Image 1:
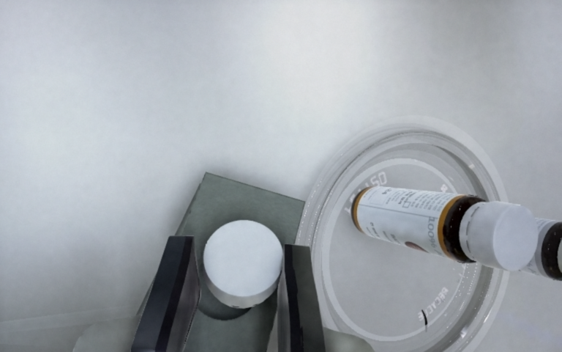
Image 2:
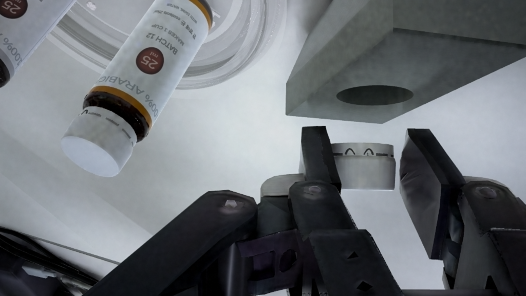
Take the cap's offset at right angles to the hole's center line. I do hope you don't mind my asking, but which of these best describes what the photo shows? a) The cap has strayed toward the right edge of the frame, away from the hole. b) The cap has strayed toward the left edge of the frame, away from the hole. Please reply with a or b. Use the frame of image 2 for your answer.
b
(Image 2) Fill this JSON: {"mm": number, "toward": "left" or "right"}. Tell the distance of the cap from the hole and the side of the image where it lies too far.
{"mm": 4.8, "toward": "left"}
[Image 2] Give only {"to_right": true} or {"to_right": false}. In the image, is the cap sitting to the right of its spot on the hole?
{"to_right": false}
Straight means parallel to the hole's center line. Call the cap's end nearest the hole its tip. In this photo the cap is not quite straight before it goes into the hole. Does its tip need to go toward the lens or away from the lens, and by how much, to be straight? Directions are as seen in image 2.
Away from the lens, 6°
